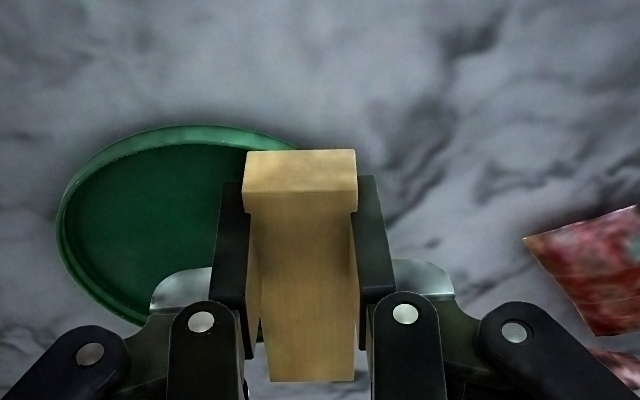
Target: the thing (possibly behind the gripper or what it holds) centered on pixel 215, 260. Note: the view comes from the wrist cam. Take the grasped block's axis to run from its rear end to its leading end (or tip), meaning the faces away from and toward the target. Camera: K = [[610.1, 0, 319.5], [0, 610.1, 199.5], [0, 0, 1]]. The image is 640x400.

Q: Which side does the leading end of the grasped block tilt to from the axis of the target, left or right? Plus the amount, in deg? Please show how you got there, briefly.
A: Leading end at [307, 259]
10 mm back along its center line: [306, 288]
If it were straight, that would be at [307, 289]
The difference has a component of 0.5 px left
At about 3.82 px/mm, that's 0.5 / 3.82 = 0.1 mm
Its rear end leans asin(0.1 / 10) = 1° that way, so its leading end points right
=> right, 1°

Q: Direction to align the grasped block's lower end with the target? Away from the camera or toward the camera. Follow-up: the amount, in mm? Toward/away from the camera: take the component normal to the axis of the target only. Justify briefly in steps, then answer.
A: Leading end at [307, 259], target at [215, 260]
Gap along the axis ≈ 2.8 mm
Pushed straight in, it lands at [307, 251]
Its miss has a component of 14.8 px toward the camera
Scale that way ≈ 2.33 px/mm
Offset = 14.8 / 2.33 = 6.4 mm
=> away, 6.4 mm

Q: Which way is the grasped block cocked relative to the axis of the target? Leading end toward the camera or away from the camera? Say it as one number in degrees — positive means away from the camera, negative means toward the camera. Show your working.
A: Leading end at [307, 259]
10 mm back along its center line: [306, 288]
If it were straight, that would be at [307, 289]
The difference has a component of 1.0 px toward the camera
At about 2.36 px/mm, that's 1.0 / 2.36 = 0.4 mm
Its rear end leans asin(0.4 / 10) = 2° that way, so its leading end points away from the camera
=> 2

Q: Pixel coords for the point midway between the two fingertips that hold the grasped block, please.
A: [301, 209]
